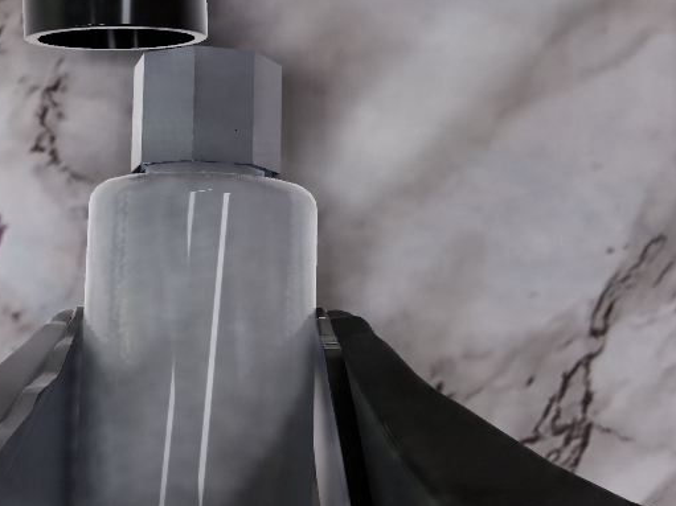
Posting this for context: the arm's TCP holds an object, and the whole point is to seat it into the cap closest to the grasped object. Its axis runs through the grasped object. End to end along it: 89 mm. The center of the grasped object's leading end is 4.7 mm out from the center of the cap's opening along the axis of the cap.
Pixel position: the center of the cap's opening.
(117, 39)
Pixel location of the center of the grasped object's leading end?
(207, 66)
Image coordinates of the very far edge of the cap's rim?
(121, 48)
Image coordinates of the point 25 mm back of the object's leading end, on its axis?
(202, 228)
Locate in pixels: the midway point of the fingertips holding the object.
(198, 306)
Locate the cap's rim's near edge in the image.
(112, 27)
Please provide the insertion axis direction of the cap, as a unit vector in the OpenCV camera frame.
[-0.03, -1.00, -0.05]
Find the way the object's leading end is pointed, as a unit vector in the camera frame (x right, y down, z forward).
[0.02, -0.99, 0.13]
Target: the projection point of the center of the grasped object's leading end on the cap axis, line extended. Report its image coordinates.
(118, 69)
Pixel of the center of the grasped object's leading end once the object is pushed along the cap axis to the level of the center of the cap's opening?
(206, 35)
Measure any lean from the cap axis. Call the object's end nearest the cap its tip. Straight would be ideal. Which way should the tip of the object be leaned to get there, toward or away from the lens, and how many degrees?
Toward the lens, 10°
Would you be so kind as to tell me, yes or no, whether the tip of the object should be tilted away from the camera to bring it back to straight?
No
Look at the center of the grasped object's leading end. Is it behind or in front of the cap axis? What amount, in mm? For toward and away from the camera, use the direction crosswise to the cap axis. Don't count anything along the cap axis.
2 mm in front
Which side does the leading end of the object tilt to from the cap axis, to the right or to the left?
Right
